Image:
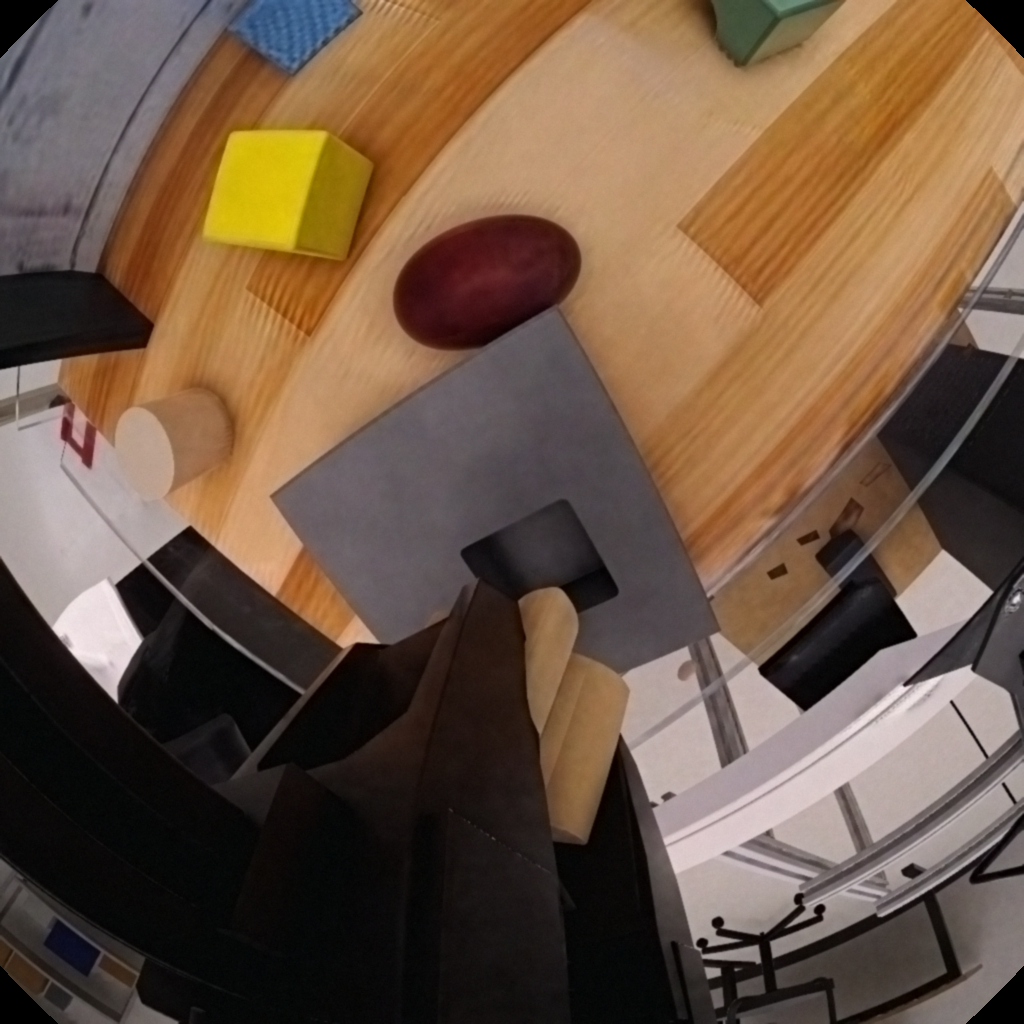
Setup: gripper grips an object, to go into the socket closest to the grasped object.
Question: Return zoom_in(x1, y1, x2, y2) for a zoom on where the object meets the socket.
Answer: zoom_in(290, 320, 800, 830)
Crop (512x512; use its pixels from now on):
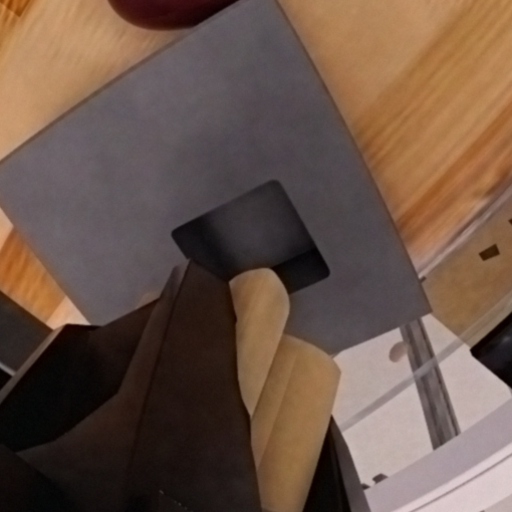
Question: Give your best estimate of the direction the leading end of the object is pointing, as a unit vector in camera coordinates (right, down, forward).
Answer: [0.34, -0.56, 0.75]
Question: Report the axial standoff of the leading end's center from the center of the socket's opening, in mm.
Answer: 31.6
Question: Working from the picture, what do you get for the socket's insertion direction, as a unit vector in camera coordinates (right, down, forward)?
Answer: [0.11, -0.39, 0.92]
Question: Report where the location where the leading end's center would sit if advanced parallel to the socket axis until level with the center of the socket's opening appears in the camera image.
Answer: (253, 238)
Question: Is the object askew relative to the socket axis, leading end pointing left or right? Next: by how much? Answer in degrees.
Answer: 13° right
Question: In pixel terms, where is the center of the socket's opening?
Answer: (251, 254)
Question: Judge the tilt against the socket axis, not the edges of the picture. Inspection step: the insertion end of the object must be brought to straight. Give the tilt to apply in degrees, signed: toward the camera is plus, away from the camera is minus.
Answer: -14°
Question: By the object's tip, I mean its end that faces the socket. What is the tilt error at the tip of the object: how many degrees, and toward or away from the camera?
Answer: 14° toward the camera
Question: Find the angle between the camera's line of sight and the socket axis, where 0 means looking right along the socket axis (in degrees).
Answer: 30
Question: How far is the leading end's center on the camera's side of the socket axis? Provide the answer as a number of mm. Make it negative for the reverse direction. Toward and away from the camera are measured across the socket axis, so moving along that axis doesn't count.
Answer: 4.0
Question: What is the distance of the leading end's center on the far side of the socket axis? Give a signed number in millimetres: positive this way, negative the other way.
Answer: -4.0
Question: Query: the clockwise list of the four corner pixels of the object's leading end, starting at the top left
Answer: (140, 292), (271, 264), (345, 374), (221, 383)
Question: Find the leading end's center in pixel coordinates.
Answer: (242, 335)
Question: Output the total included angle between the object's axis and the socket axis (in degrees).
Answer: 19
